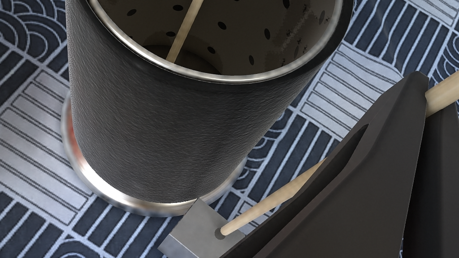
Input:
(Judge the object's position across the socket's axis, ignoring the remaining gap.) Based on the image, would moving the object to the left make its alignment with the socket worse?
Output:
No
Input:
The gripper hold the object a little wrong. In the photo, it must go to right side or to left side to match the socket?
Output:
Left side
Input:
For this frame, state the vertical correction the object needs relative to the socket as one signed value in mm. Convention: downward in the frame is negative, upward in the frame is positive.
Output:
-1.1 mm
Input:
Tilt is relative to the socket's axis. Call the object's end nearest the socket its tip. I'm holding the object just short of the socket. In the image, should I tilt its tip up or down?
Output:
Down
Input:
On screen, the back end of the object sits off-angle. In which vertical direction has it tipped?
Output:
Down
